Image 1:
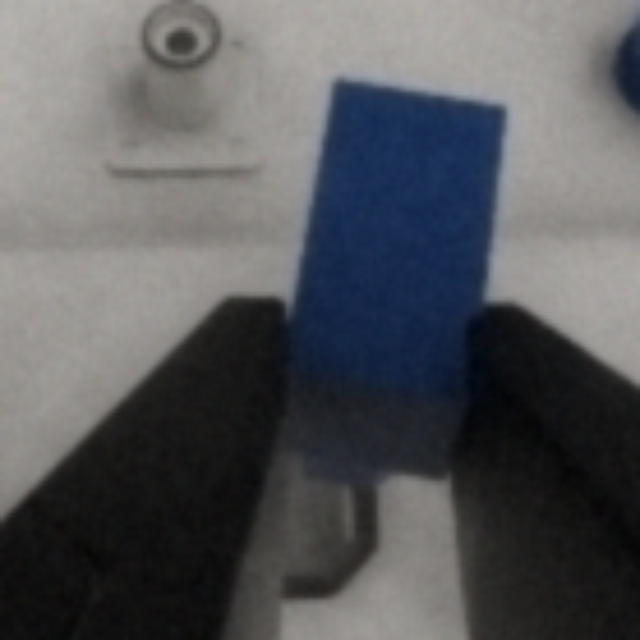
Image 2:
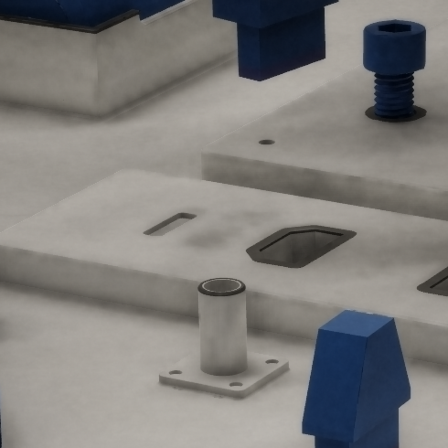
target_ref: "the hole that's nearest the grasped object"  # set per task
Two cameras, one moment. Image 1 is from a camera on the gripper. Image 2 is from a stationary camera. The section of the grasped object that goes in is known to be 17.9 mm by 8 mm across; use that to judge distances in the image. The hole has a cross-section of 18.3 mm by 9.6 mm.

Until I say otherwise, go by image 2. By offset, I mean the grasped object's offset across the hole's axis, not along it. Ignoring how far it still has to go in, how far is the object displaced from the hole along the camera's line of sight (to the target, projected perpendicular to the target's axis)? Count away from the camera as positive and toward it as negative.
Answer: +3 mm
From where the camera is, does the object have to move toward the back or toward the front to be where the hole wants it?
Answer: front
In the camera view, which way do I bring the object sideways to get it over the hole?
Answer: To the right
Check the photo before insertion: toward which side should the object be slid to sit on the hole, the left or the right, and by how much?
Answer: The right, 3 mm
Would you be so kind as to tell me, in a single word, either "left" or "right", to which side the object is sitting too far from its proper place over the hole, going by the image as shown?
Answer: left
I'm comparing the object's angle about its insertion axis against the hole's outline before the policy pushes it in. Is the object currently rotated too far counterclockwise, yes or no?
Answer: No.
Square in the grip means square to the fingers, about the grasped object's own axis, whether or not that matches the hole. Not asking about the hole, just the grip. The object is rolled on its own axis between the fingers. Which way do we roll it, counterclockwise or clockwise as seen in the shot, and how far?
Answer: Counterclockwise, 10°
